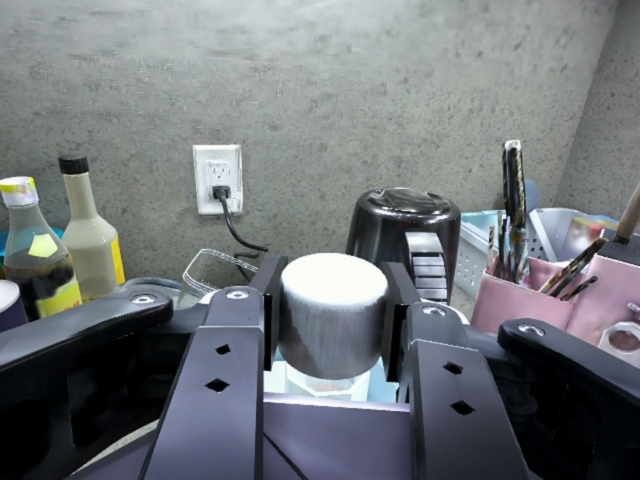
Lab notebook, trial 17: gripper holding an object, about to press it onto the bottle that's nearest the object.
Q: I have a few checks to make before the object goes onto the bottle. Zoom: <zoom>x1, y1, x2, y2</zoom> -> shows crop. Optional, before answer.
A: <zoom>220, 250, 430, 460</zoom>
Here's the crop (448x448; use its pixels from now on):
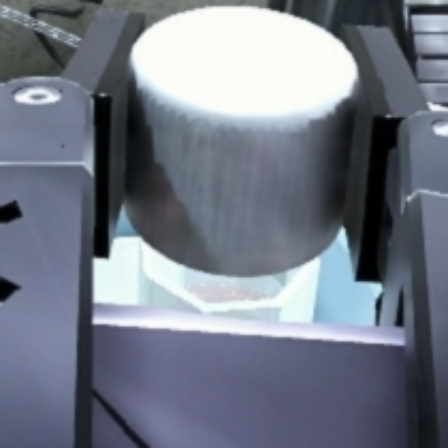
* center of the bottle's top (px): [228, 242]
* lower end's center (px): [233, 197]
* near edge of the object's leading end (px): [227, 280]
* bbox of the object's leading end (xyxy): [123, 133, 344, 279]
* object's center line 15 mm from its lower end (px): [240, 111]
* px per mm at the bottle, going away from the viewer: 4.8
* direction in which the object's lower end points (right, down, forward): [-0.06, 0.91, 0.42]
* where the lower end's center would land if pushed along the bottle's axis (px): [230, 230]
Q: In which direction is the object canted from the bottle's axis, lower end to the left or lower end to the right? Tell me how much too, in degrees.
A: 0.4 deg left
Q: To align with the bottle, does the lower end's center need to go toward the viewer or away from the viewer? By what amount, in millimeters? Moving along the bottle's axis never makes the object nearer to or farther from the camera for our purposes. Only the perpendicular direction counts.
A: 2.6 mm toward
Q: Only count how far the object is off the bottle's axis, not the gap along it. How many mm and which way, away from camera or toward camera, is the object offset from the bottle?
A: 2.6 mm away from the camera.
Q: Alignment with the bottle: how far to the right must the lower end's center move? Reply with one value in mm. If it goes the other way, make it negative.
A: -0.3
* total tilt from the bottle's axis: 0.6 deg
